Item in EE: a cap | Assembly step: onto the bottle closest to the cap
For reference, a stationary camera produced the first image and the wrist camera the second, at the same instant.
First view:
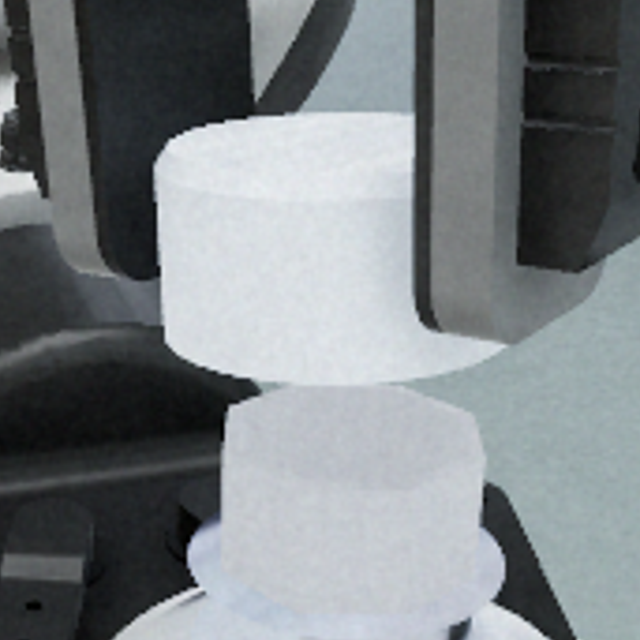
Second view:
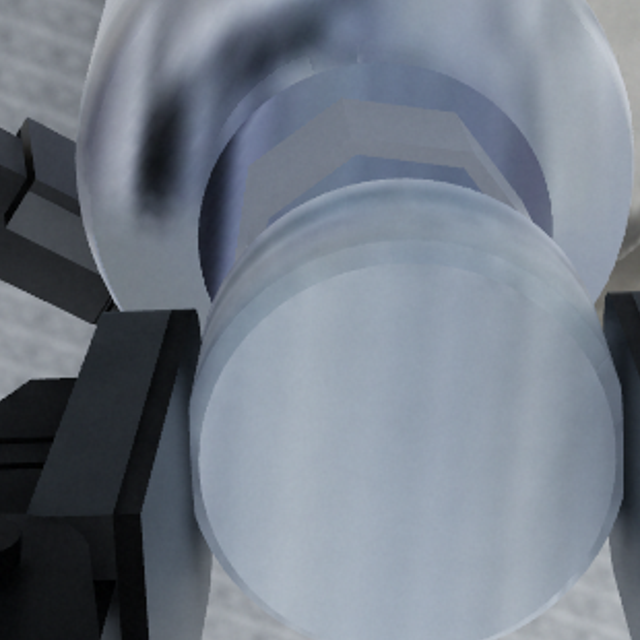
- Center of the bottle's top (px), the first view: (352, 430)
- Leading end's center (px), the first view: (339, 326)
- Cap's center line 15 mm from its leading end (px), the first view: (336, 160)
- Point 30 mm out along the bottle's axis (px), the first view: (367, 113)
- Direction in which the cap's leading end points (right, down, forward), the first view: [0.02, 0.93, 0.38]
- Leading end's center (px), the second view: (402, 374)
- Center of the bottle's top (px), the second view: (389, 285)
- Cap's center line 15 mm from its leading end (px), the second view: (407, 453)
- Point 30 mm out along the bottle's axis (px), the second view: (423, 429)
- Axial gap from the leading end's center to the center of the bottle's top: 11 mm
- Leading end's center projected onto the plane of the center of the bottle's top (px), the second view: (390, 323)
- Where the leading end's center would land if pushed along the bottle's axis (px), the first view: (334, 441)
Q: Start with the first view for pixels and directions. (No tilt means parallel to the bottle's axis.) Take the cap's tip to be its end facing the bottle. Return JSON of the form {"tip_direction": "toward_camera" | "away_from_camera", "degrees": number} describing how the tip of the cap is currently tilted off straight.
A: {"tip_direction": "toward_camera", "degrees": 2}
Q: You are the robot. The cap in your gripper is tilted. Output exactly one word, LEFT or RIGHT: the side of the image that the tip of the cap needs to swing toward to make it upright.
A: LEFT
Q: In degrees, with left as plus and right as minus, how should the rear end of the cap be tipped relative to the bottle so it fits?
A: -3°
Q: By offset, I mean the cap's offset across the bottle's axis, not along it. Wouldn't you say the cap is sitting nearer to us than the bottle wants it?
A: Yes
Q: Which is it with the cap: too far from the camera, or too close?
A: Too close to the camera, 3 mm.
